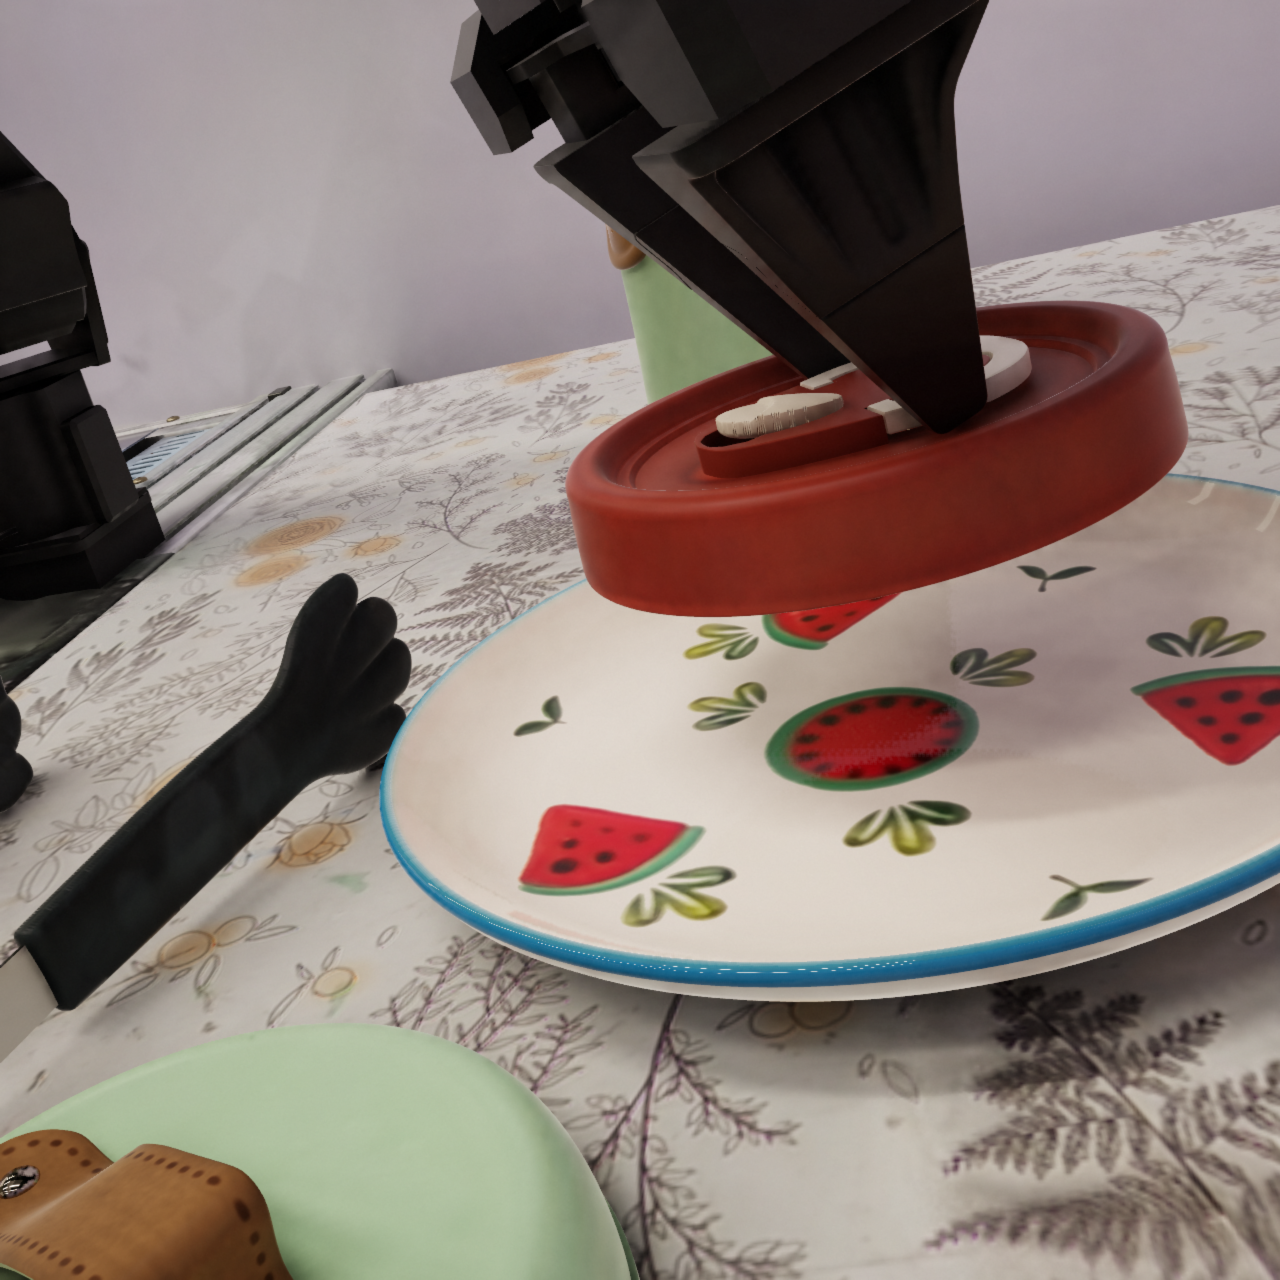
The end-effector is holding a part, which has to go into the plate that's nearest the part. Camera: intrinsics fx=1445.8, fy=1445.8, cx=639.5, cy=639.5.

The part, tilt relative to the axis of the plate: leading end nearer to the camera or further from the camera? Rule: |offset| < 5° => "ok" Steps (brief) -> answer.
If it were straight, the part would be seen about 72° from end-on
It's seen about 73° from end-on
Its upper end leans 73 - 72 = 1° further from the camera, so its leading end points nearer to the camera
So: ok
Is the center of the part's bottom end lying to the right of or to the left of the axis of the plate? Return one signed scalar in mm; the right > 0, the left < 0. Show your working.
Leading end at (871, 488), plate at (879, 649)
Gap along the axis ≈ 30.6 mm
Pushed straight in, it lands at (896, 629)
Its miss has a component of 20.9 px to the right
Scale that way ≈ 5.02 px/mm
Offset = 20.9 / 5.02 = 4.2 mm
So: 4.2
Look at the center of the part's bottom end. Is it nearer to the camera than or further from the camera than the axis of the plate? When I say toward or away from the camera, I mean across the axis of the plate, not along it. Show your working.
Leading end at (871, 488), plate at (879, 649)
Gap along the axis ≈ 30.6 mm
Pushed straight in, it lands at (896, 629)
Its miss has a component of 17.1 px further from the camera
Scale that way ≈ 2.02 px/mm
Offset = 17.1 / 2.02 = 8.5 mm
So: Further
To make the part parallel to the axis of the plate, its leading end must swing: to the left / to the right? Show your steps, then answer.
Leading end at (871, 488)
20 mm back along its center line: (848, 391)
If it were straight, that would be at (854, 390)
The difference has a component of 5.4 px to the left
At about 5.3 px/mm, that's 5.4 / 5.3 = 1.0 mm
Its upper end leans asin(1.0 / 20) = 3° that way, so its leading end points to the right
So: Left
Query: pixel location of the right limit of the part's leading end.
(1178, 414)
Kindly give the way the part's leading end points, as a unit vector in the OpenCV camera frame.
[0.27, 0.90, 0.35]
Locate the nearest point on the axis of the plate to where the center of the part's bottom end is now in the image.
(852, 506)
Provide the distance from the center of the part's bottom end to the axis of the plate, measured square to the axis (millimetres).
9.5
